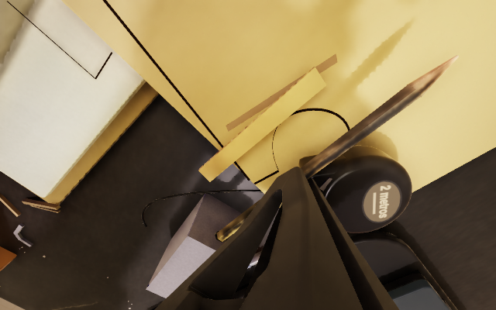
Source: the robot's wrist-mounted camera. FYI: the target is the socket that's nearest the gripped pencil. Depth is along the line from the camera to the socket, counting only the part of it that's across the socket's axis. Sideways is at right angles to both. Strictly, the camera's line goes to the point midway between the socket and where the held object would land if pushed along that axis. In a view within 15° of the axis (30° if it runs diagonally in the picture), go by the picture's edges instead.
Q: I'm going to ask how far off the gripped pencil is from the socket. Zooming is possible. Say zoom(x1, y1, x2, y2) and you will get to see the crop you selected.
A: zoom(160, 160, 260, 260)
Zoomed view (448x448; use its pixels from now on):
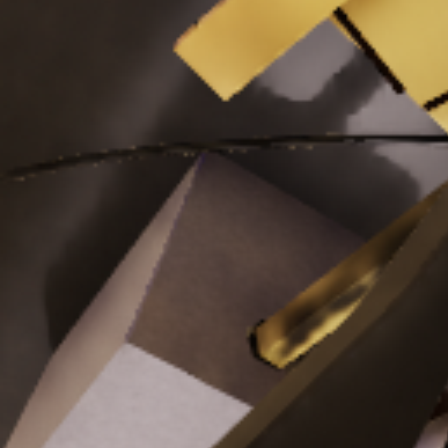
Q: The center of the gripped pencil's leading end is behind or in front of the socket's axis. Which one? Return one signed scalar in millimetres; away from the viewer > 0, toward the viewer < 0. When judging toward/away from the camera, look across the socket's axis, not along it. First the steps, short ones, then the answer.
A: Leading end at (275, 342), socket at (270, 344)
Gap along the axis ≈ 1.6 mm
Pushed straight in, it lands at (269, 349)
Its miss has a component of 4.9 px toward the viewer
Scale that way ≈ 5.15 px/mm
Offset = 4.9 / 5.15 = 1.0 mm
So: -1.0
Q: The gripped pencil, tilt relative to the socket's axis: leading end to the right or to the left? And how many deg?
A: 8° left
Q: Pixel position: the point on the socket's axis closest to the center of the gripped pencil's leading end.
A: (276, 337)
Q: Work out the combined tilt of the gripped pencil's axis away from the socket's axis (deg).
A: 9
